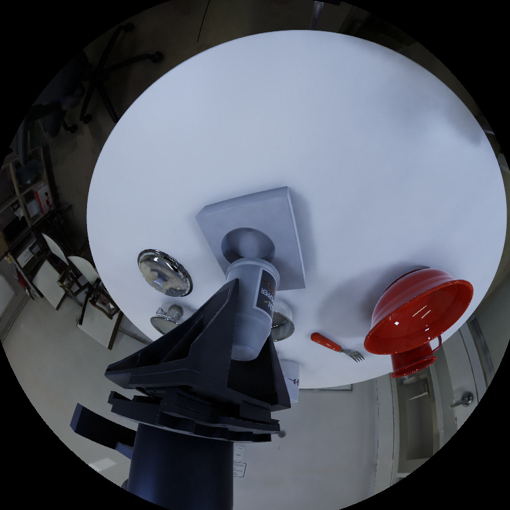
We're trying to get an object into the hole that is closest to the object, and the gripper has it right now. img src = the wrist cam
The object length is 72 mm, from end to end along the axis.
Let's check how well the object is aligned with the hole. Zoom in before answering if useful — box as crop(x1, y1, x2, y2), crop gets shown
crop(160, 180, 350, 370)
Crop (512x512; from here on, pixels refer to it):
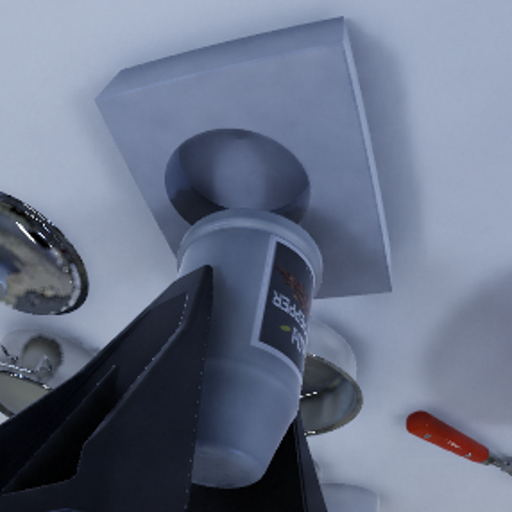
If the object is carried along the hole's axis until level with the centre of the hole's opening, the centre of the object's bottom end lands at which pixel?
[257, 232]
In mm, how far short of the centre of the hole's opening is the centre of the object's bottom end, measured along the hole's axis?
14.7 mm
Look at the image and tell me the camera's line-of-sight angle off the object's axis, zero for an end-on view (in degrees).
43
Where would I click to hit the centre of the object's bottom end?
[250, 262]
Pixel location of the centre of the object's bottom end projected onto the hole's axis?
[226, 220]
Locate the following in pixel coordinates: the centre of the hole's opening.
[235, 190]
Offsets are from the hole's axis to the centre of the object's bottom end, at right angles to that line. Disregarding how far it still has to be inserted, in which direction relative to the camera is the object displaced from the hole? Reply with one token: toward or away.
away
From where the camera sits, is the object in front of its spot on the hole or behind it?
behind
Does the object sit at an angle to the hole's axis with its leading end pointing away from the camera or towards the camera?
Away
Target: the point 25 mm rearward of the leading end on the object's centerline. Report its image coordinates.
[237, 320]
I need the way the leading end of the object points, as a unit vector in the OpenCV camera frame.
[0.14, -0.58, 0.80]
